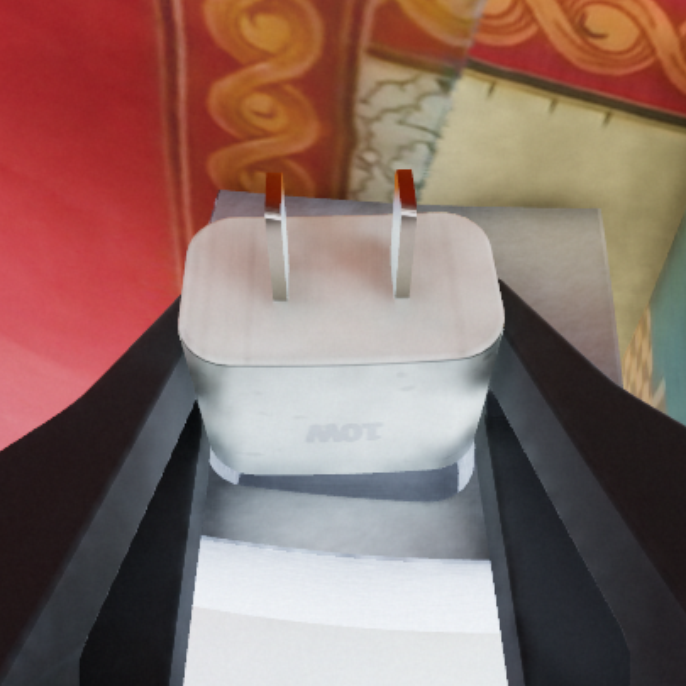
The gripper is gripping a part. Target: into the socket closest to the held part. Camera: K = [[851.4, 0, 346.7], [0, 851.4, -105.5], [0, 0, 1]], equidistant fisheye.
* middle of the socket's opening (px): [342, 425]
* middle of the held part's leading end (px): [341, 410]
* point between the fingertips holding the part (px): [340, 323]
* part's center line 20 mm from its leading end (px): [340, 334]
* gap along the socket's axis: 2.0 mm
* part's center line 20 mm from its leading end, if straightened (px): [336, 337]
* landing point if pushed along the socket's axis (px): [341, 416]
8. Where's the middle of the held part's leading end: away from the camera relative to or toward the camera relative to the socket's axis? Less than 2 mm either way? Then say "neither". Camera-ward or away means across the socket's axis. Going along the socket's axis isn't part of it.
neither
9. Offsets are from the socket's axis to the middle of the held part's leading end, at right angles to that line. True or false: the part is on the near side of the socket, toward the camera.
False
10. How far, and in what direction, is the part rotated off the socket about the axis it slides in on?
8 degrees counterclockwise
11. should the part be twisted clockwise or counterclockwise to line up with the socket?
clockwise
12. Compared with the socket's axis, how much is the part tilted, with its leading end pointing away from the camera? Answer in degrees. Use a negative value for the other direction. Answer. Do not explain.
-1
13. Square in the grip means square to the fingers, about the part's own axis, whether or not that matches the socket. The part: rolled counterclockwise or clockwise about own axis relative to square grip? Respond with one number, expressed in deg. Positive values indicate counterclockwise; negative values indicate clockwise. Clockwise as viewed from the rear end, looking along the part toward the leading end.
1
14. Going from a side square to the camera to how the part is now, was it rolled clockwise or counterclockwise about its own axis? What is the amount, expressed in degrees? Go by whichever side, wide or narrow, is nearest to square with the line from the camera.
counterclockwise, 2°
